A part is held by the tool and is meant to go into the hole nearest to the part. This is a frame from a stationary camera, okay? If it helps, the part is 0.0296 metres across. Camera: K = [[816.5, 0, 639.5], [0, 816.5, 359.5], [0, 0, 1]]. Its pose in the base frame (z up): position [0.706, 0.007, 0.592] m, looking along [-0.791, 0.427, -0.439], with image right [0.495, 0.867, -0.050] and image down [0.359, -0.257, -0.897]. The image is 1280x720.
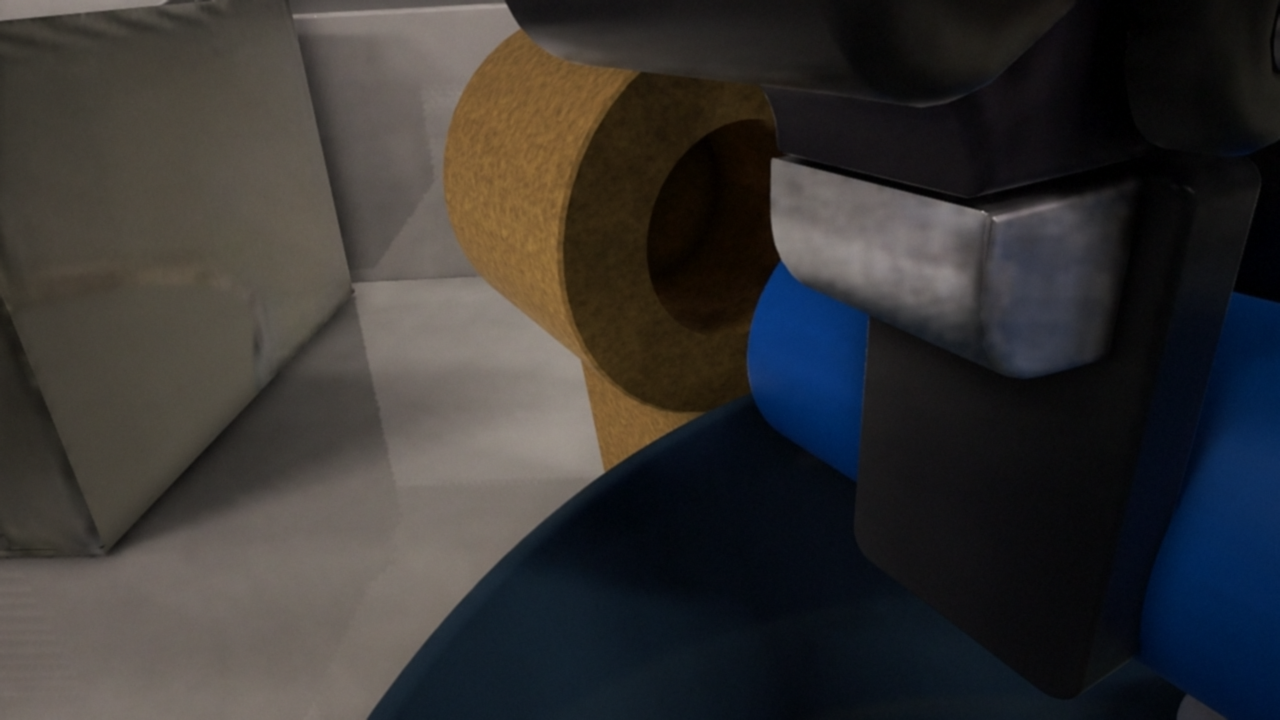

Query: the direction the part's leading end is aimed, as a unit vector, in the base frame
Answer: [-1.00, 0.00, -0.03]
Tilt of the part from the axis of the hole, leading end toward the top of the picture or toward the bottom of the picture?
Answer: down
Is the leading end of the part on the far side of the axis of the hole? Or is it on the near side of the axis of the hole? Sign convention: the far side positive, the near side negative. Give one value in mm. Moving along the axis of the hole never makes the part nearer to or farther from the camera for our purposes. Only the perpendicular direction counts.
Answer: 0.0
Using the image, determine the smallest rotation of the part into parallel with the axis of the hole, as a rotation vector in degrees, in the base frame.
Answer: [0, 2, 0]
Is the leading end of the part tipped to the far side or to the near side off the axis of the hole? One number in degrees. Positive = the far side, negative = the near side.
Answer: 1
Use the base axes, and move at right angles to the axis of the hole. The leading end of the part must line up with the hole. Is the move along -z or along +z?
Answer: +z
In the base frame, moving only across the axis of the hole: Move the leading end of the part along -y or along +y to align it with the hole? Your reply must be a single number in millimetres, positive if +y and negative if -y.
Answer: 3.0
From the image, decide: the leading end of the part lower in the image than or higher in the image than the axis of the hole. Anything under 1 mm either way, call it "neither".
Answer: lower
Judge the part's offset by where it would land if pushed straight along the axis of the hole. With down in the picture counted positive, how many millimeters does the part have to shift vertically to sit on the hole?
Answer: -5.9 mm
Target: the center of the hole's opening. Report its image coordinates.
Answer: [742, 232]
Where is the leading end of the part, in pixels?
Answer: [844, 327]
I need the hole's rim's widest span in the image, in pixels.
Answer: 225 px
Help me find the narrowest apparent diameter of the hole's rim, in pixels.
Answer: 170 px
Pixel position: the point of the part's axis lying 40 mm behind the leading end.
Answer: [1191, 477]
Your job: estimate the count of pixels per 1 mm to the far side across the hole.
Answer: 5.4
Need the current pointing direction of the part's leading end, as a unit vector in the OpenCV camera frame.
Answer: [-0.50, -0.33, 0.80]
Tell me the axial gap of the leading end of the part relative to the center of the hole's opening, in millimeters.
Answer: 24.8 mm
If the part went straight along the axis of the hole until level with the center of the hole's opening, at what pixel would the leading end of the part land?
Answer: [724, 271]
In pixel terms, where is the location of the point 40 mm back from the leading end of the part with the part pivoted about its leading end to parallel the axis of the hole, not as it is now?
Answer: [1187, 490]
